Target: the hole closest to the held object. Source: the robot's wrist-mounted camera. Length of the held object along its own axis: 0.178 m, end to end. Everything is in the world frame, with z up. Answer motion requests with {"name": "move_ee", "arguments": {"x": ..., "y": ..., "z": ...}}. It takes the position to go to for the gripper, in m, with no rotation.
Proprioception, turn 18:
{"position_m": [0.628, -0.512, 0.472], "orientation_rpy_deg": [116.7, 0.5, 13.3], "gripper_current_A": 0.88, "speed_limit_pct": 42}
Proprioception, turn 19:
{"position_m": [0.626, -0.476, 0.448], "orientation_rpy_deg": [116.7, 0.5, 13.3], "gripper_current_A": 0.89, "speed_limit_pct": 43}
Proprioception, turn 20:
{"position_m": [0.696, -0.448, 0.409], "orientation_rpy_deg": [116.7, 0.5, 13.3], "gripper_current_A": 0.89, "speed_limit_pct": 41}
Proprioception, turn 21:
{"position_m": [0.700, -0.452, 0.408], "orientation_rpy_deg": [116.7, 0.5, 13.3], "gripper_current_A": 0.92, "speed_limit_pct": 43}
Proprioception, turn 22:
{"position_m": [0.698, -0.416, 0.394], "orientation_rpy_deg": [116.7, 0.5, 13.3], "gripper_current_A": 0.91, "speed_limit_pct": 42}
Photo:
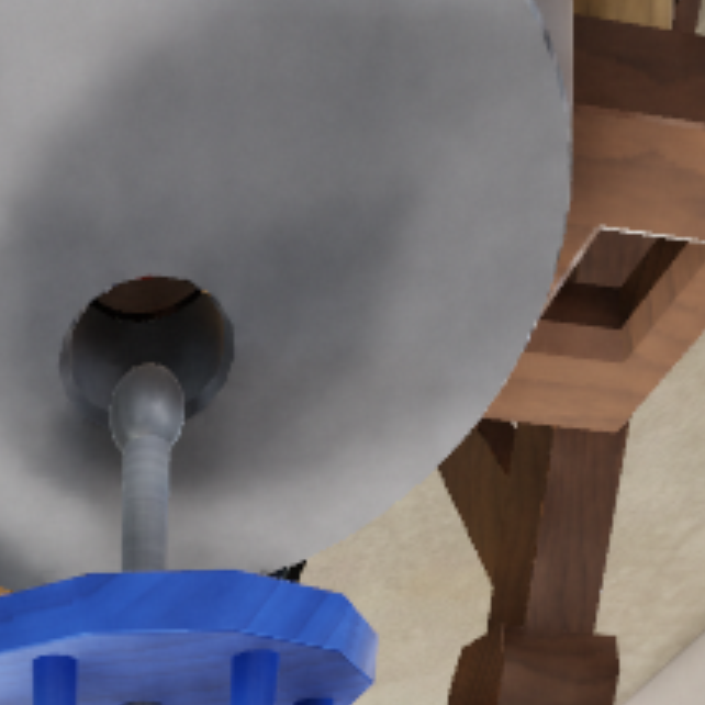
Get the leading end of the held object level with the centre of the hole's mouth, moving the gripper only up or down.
{"name": "move_ee", "arguments": {"x": 0.698, "y": -0.416, "z": 0.391}}

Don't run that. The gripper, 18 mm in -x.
{"name": "move_ee", "arguments": {"x": 0.680, "y": -0.416, "z": 0.394}}
